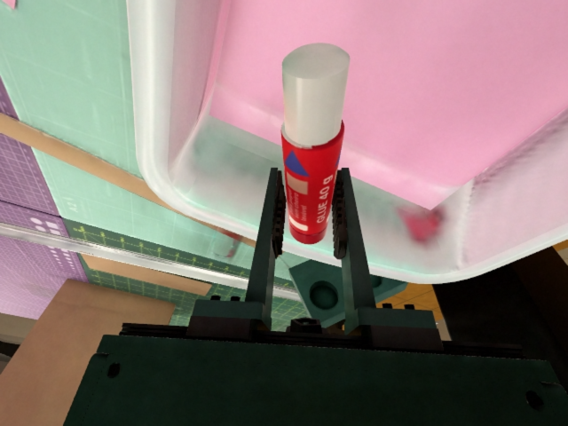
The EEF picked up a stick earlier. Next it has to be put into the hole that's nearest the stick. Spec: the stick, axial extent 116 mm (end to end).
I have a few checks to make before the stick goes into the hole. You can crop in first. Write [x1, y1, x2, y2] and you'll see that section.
[210, 70, 490, 350]
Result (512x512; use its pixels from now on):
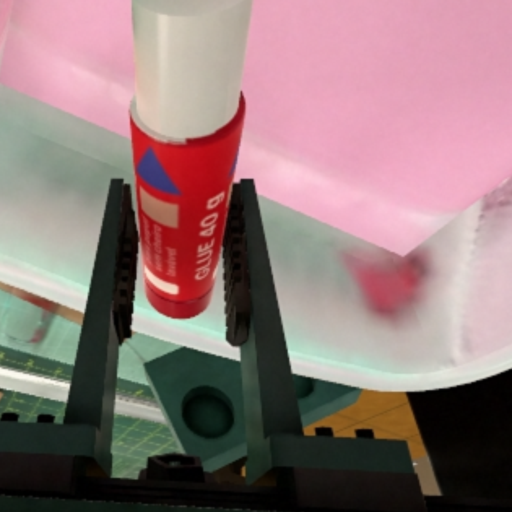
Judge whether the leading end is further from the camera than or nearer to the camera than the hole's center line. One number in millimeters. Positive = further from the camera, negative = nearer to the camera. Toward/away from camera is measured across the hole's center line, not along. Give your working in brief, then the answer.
Leading end at (178, 288), hole at (207, 411)
Gap along the axis ≈ 103.4 mm
Pushed straight in, it lands at (189, 402)
Its miss has a component of 8.6 px further from the camera
Scale that way ≈ 1.69 px/mm
Offset = 8.6 / 1.69 = 5.1 mm
Answer: 5.1
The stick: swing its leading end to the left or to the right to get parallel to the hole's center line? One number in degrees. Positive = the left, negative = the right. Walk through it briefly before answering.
Leading end at (178, 288)
50 mm back along its center line: (173, 207)
If it were straight, that would be at (169, 190)
The difference has a component of 4.1 px to the right
At about 3.17 px/mm, that's 4.1 / 3.17 = 1.3 mm
Its rear end leans asin(1.3 / 50) = 1° that way, so its leading end points to the left
Answer: -1
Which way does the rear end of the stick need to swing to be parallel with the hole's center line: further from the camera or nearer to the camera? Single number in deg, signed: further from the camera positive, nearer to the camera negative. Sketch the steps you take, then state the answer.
If it were straight, the stick would be seen about 39° from end-on
It's seen about 30° from end-on
Its rear end leans 39 - 30 = 9° nearer to the camera, so its leading end points further from the camera
Answer: 9
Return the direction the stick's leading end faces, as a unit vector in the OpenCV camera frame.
[0.11, 0.55, 0.83]
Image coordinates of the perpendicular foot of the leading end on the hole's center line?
(204, 296)
